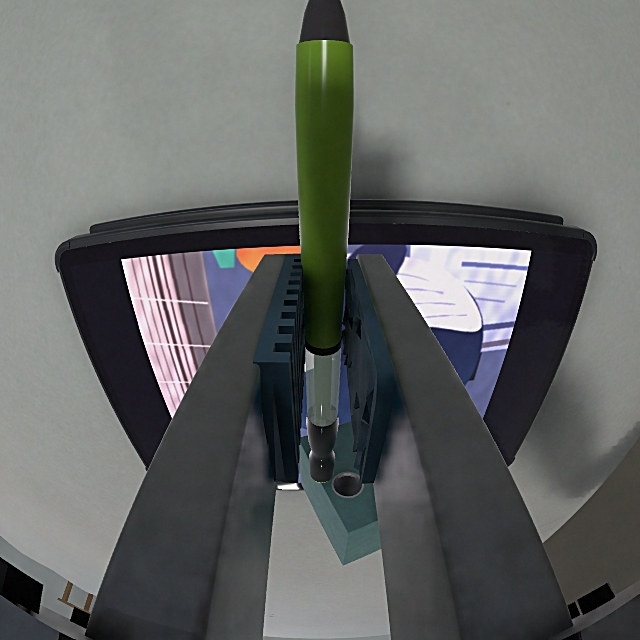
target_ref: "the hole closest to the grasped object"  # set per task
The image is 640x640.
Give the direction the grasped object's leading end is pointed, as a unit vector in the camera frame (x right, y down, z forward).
[0.00, 0.80, 0.60]
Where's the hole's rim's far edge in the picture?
(348, 473)
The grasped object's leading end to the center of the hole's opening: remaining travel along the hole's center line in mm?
8.0 mm
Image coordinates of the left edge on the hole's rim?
(333, 483)
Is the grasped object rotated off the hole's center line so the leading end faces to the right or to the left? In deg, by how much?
left, 1 deg
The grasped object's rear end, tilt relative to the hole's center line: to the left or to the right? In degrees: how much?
right, 1 deg
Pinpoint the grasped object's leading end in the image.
(321, 473)
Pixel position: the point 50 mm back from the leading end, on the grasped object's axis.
(322, 393)
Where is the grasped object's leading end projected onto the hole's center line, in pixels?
(348, 474)
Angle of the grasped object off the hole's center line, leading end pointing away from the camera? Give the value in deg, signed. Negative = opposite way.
8
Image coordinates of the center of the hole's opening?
(347, 484)
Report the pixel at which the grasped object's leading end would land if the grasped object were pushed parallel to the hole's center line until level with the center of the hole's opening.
(321, 484)
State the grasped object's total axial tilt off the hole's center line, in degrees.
8 deg
